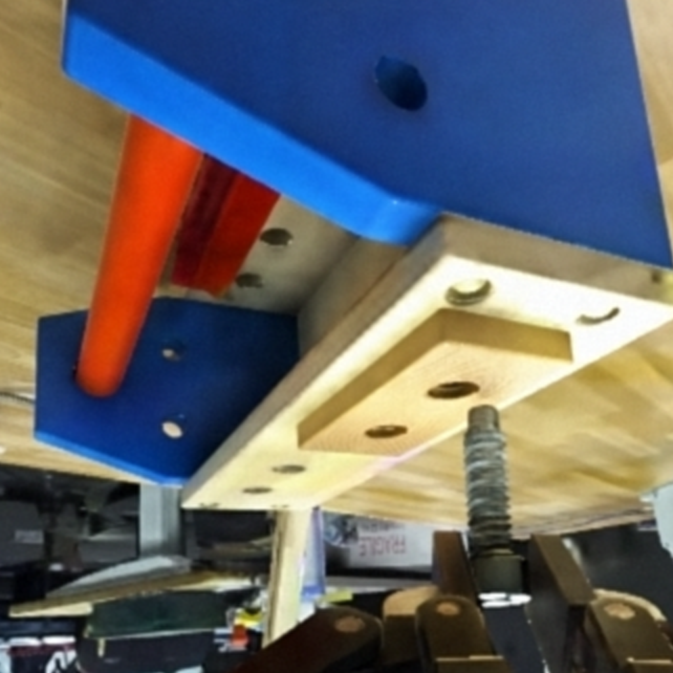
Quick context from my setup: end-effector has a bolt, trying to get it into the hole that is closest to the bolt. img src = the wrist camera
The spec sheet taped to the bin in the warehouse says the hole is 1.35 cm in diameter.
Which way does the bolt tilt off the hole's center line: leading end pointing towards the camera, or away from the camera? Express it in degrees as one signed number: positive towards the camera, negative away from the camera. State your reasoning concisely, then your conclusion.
If it were straight, the bolt would be seen about 72° from end-on
It's seen about 67° from end-on
Its tail end leans 72 - 67 = 5° towards the camera, so its leading end points away from the camera
Answer: -5

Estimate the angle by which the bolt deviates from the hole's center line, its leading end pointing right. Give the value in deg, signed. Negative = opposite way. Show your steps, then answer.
Leading end at x=482, y=410
50 mm back along its center line: x=494, y=596
If it were straight, that would be at x=503, y=597
The difference has a component of 9.5 px left
At about 4.06 px/mm, that's 9.5 / 4.06 = 2.3 mm
Its tail end leans asin(2.3 / 50) = 3° that way, so its leading end points right
Answer: 3

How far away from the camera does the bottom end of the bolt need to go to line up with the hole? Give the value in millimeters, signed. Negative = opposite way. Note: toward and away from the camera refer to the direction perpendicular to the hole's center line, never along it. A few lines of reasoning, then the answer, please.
Leading end at x=482, y=410, hole at x=453, y=391
Gap along the axis ≈ 4.7 mm
Pushed straight in, it lands at x=480, y=393
Its miss has a component of 5.5 px away from the camera
Scale that way ≈ 1.27 px/mm
Offset = 5.5 / 1.27 = 4.3 mm
Answer: -4.3
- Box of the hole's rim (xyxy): [427, 381, 479, 400]
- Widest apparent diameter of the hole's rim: 52 px
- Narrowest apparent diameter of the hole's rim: 17 px
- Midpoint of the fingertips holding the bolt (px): x=493, y=568
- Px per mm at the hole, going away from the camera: 1.3
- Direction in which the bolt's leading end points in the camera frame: [-0.01, -0.96, 0.29]
